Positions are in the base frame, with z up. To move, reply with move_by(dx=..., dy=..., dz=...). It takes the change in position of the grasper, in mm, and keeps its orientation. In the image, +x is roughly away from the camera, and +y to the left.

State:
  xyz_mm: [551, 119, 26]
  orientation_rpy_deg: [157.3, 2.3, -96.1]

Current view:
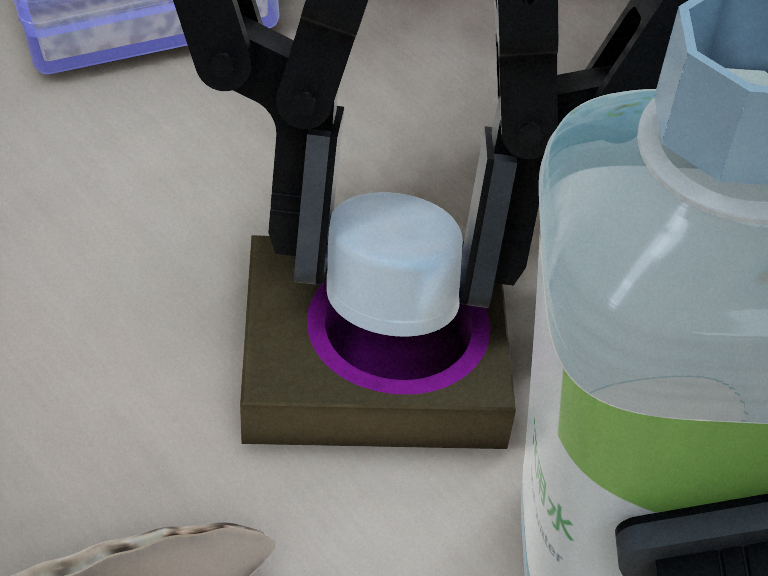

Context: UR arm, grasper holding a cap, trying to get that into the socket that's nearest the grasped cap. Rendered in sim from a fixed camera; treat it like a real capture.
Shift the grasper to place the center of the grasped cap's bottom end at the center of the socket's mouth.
move_by(dx=-4, dy=-2, dz=-5)

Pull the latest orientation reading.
[157.3, 2.3, -96.1]
